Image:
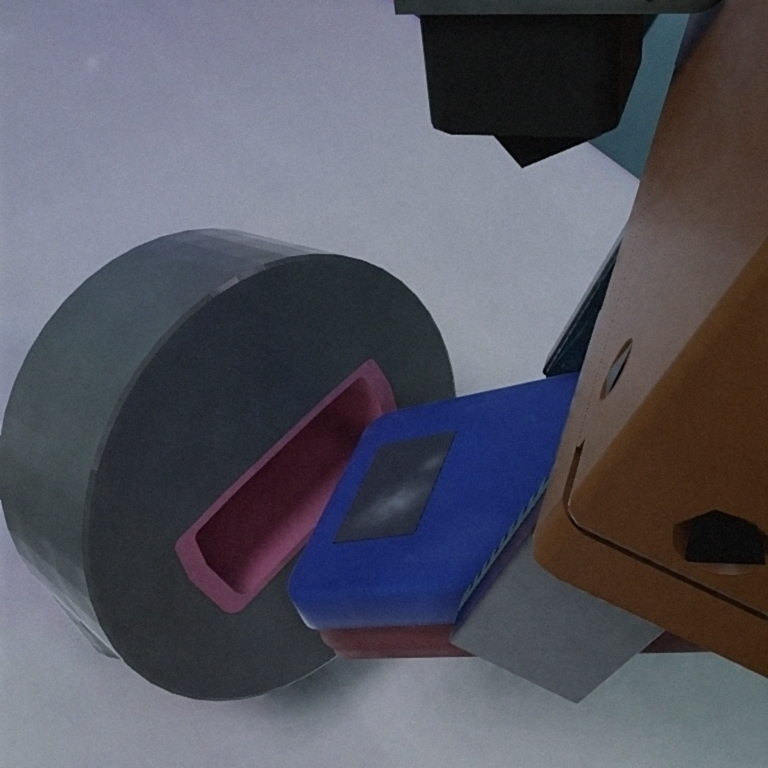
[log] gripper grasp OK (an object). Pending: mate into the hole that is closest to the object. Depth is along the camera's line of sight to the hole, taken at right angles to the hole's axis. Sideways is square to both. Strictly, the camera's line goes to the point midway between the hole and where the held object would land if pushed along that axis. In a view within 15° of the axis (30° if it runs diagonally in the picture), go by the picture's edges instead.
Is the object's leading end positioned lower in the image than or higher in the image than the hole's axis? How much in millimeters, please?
Lower, 4 mm

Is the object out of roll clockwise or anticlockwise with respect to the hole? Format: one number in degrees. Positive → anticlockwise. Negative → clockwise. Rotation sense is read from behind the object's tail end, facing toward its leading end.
1

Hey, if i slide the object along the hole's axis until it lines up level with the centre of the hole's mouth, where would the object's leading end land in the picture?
x=298, y=504

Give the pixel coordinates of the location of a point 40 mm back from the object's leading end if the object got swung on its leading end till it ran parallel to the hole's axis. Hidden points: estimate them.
x=485, y=606

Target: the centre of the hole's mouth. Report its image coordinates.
x=301, y=485

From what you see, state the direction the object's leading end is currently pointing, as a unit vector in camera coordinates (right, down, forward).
[-0.79, 0.19, 0.58]

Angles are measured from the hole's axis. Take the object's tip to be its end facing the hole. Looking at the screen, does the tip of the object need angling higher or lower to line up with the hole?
Higher

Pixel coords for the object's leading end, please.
x=349, y=532

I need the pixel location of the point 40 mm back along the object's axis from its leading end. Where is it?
x=505, y=513

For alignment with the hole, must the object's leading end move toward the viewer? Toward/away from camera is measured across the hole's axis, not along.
Yes

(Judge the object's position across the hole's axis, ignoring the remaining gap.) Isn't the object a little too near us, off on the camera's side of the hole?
No

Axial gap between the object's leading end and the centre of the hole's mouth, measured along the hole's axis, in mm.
18 mm
